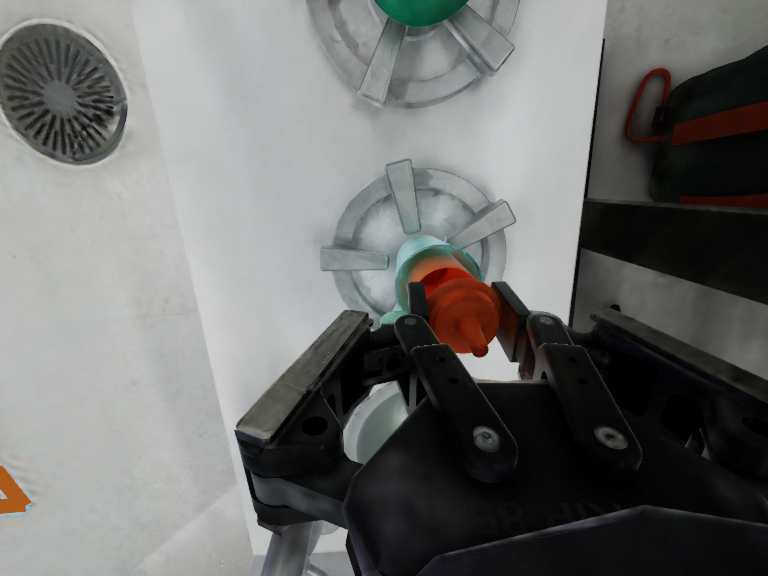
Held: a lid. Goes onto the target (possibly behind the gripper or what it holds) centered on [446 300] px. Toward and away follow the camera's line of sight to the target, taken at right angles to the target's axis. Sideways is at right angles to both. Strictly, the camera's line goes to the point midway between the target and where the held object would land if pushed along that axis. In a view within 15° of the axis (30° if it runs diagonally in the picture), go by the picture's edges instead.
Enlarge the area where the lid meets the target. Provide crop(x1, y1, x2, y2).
crop(350, 240, 520, 410)
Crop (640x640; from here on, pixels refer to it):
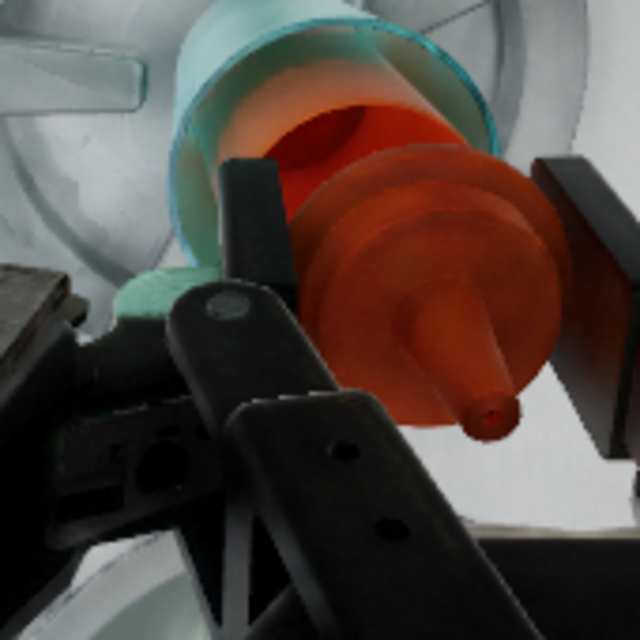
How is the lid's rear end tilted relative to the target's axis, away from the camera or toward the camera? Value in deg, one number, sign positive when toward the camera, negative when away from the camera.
-5
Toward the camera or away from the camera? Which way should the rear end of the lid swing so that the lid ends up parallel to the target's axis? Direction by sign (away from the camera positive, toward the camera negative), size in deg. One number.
-5
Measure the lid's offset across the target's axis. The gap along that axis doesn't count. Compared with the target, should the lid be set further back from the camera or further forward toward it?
Further forward
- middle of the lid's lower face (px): [417, 280]
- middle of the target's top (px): [363, 227]
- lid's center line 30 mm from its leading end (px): [492, 418]
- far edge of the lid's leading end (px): [480, 388]
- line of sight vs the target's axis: 23°
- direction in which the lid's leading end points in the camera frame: [-0.04, -0.38, 0.93]
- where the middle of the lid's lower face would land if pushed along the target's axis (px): [386, 231]
